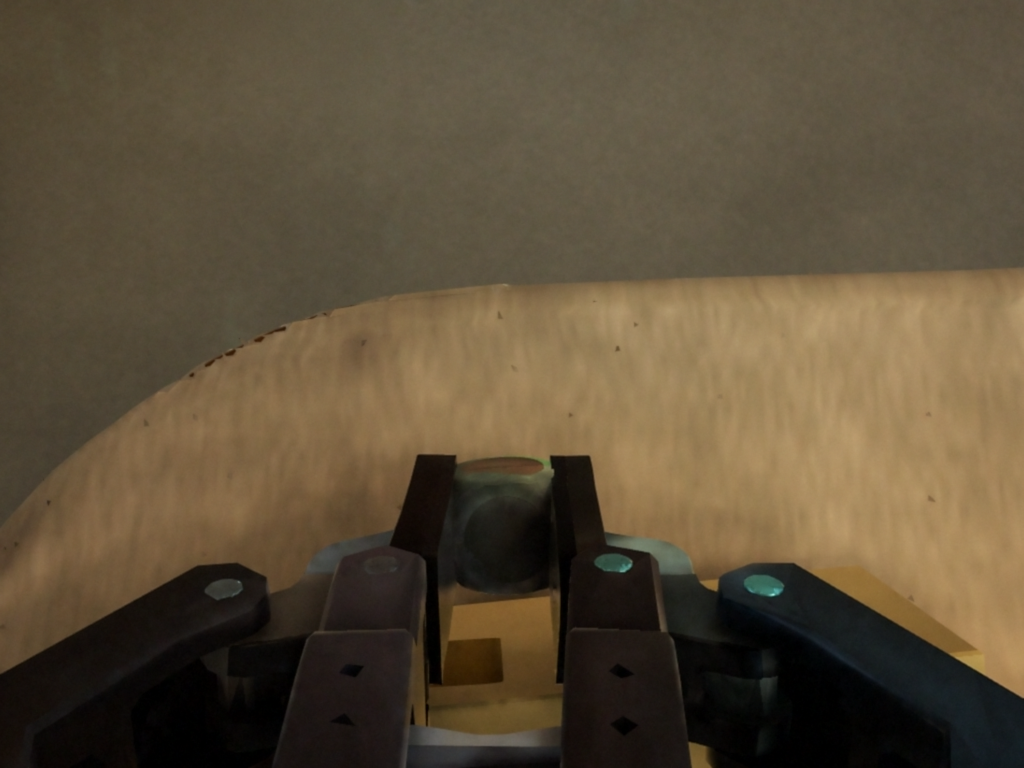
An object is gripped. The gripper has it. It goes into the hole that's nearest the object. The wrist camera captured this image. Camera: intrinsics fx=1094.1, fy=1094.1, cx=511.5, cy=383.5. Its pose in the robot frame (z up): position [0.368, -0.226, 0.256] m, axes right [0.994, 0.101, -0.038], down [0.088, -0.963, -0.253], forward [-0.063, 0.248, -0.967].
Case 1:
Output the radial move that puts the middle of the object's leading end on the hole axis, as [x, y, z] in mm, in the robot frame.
[-13.6, -1.8, -2.0]

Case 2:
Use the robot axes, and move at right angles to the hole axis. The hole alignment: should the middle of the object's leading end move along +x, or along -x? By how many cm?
-x, 1.36 cm

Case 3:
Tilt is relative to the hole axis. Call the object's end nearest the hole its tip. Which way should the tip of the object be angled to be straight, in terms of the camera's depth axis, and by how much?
Toward the camera, 5°

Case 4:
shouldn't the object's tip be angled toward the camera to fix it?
yes

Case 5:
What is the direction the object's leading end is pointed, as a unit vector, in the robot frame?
[0.16, -0.89, -0.42]

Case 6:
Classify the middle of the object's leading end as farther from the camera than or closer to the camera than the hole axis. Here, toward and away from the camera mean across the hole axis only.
closer

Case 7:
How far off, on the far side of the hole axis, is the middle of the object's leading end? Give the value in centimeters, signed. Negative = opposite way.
-0.31
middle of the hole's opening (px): (437, 662)
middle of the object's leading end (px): (510, 577)
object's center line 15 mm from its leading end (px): (502, 490)
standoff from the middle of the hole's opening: 1.43 cm
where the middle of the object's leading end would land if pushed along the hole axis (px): (517, 659)
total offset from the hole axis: 1.39 cm
